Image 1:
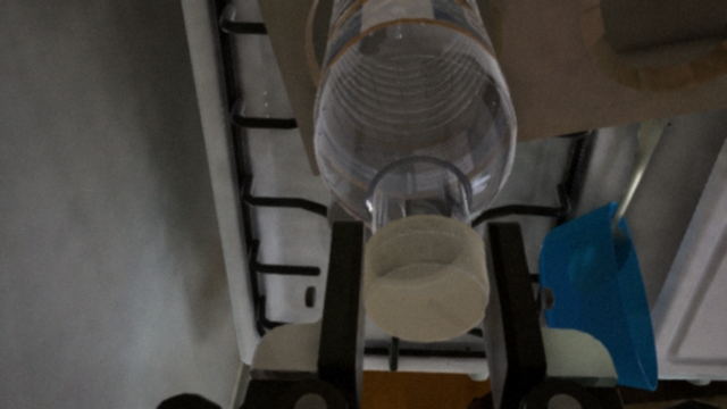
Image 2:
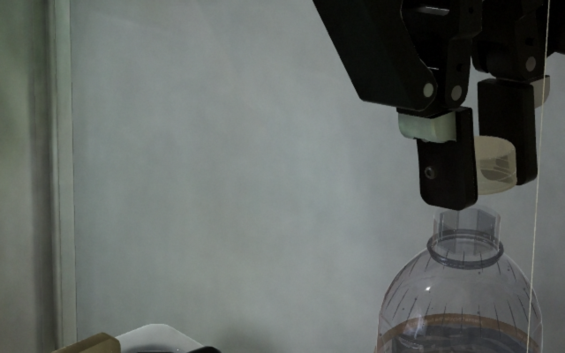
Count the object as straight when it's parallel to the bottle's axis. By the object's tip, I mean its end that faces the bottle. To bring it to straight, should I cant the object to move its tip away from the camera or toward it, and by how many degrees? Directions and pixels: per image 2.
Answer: Tip away from the camera, 4.0°
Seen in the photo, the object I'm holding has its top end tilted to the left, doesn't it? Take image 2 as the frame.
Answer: Yes
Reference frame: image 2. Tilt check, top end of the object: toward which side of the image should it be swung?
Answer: Right
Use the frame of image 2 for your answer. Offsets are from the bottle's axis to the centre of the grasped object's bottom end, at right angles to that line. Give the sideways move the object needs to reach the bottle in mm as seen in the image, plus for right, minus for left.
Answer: -3.3 mm
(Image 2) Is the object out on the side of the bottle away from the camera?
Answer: No
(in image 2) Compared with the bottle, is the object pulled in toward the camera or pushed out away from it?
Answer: Pulled in
